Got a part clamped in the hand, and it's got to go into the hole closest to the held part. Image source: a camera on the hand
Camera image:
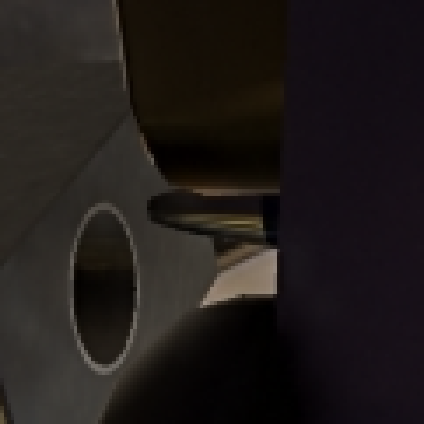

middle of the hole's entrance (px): (105, 288)
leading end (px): (153, 209)
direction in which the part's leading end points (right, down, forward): [-0.89, 0.03, 0.45]
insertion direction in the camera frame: [-0.90, 0.03, 0.44]
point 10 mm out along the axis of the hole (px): (192, 288)
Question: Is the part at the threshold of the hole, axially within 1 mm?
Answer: no
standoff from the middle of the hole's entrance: 4.5 mm
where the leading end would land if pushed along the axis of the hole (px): (114, 210)
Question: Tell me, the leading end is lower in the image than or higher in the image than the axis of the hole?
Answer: higher
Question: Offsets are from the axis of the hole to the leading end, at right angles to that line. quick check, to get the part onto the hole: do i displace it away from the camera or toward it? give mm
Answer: toward the camera, 2.5 mm
